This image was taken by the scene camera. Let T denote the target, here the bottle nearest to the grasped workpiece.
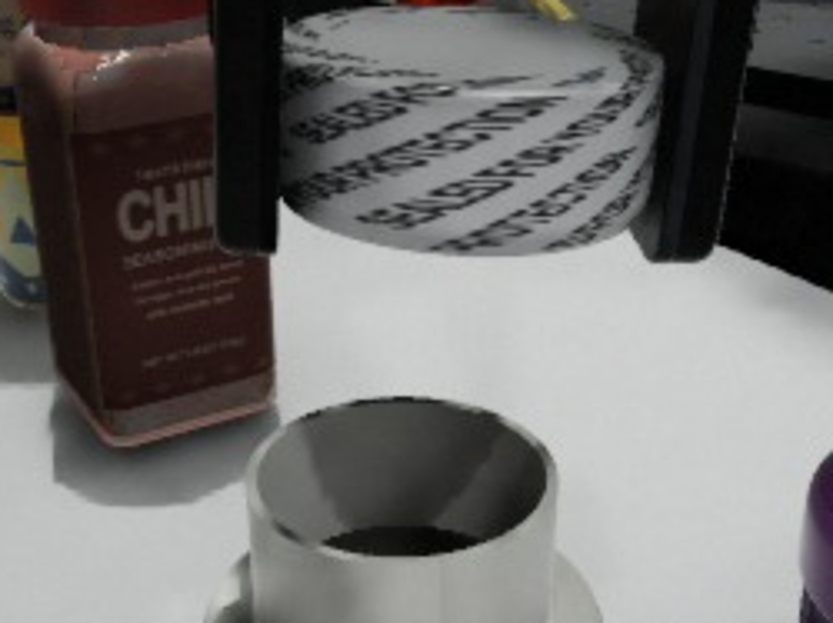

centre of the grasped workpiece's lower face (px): [458, 195]
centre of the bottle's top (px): [401, 472]
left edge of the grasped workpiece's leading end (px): [275, 186]
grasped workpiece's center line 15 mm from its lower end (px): [468, 53]
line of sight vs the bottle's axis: 57.8°
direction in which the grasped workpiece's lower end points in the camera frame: [-0.04, 0.89, 0.44]
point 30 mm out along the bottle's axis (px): [399, 210]
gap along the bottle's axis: 26.1 mm
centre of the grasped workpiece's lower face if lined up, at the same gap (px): [399, 247]
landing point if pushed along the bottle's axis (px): [455, 408]

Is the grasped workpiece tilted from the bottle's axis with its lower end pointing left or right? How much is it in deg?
left, 3.3°

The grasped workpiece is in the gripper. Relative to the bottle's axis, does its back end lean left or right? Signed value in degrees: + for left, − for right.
-3.3

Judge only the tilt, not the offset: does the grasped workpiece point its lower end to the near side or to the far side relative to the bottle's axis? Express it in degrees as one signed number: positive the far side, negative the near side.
-3.3

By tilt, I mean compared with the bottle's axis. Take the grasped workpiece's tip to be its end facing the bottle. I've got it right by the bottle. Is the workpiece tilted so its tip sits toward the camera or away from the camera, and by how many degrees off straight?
Tip toward the camera, 3.3°

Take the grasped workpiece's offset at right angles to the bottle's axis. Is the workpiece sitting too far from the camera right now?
Yes

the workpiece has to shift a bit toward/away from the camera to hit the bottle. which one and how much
toward, 14.0 mm

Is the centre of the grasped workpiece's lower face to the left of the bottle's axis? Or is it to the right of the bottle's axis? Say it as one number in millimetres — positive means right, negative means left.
6.0

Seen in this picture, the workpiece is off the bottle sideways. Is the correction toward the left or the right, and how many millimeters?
Toward the left, 6.0 mm
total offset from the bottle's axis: 15.2 mm
